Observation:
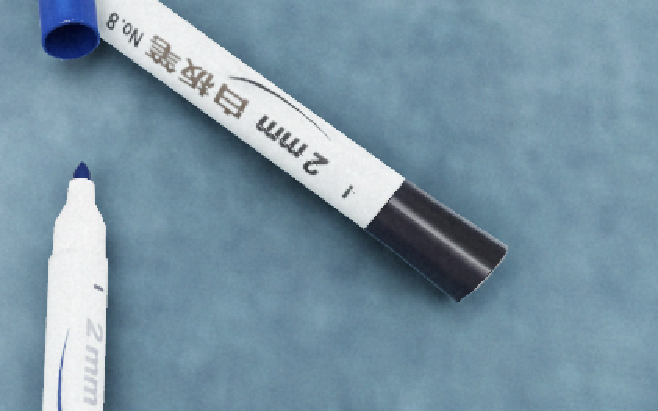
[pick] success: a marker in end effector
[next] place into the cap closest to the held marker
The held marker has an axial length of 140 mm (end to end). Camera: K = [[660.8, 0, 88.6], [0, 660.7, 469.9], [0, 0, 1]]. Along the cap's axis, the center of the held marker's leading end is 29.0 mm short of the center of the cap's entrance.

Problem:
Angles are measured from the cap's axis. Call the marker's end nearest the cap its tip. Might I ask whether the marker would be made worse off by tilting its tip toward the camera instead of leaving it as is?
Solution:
No

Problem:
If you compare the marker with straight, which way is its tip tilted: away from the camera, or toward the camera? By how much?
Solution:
Away from the camera, 8 degrees

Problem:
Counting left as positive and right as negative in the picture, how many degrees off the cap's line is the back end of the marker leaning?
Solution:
8°

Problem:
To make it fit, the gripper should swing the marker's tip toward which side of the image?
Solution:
Left

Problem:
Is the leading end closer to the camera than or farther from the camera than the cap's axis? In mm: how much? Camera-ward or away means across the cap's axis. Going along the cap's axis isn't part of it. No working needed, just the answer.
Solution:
3.1 mm farther

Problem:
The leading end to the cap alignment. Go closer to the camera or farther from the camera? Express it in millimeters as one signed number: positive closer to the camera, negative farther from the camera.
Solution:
3.1

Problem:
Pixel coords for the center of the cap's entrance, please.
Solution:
[71, 41]

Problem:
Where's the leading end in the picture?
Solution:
[82, 163]

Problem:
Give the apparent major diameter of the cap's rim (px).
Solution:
52

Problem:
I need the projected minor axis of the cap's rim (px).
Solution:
34

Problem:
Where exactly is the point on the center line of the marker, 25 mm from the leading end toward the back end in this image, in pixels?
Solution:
[78, 256]

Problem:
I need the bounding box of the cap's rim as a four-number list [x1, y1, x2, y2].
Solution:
[44, 23, 96, 58]

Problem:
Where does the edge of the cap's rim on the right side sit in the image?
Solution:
[97, 38]

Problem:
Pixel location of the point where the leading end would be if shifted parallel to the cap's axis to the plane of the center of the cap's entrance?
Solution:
[70, 49]

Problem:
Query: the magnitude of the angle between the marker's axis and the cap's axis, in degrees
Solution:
11
